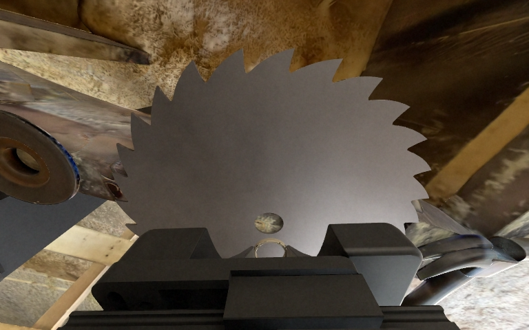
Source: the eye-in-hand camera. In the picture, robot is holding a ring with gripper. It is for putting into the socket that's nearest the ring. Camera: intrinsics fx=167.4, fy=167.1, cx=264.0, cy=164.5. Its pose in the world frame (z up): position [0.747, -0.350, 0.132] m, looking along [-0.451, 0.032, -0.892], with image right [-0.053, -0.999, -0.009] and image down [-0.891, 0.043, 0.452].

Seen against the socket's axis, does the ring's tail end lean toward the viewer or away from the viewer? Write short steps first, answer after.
If it were straight, the ring would be seen about 54° from end-on
It's seen about 48° from end-on
Its tail end leans 54 - 48 = 6° toward the viewer, so its leading end points away from the viewer
So: toward
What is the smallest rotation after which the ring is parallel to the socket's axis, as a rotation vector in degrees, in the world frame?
[0, -6, 0]
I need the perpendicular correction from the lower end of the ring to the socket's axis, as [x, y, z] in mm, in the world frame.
[2.7, 0.7, 0.0]
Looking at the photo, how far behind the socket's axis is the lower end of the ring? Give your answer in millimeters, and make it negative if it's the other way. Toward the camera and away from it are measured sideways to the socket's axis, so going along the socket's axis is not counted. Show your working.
Leading end at [270, 251], socket at [268, 223]
Gap along the axis ≈ 29.4 mm
Pushed straight in, it lands at [269, 225]
Its miss has a component of 1.9 px away from the viewer
Scale that way ≈ 0.69 px/mm
Offset = 1.9 / 0.69 = 2.8 mm
So: 2.8
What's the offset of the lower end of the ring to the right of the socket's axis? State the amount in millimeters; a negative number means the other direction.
0.8
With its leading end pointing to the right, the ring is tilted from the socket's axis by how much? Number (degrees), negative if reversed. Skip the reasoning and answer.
0
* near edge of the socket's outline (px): [268, 212]
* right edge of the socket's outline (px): [283, 223]
